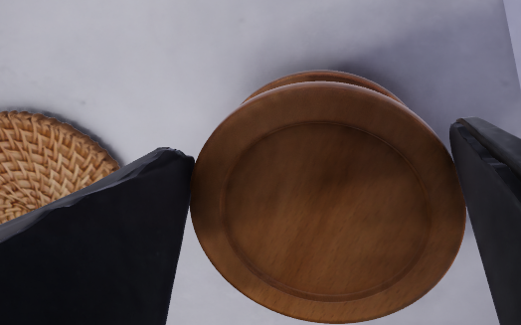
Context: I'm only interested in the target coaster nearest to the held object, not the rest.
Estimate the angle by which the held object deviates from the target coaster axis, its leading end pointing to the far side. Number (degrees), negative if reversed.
-2

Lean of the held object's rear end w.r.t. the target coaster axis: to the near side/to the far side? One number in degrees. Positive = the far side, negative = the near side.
+2

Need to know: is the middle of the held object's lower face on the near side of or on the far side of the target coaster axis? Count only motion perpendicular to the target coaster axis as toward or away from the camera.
near side
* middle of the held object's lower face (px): [324, 207]
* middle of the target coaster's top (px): [320, 181]
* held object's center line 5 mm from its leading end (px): [323, 215]
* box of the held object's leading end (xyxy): [195, 80, 460, 309]
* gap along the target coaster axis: 32 mm
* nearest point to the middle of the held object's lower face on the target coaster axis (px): [313, 223]
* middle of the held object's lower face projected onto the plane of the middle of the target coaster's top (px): [329, 166]
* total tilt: 2 degrees
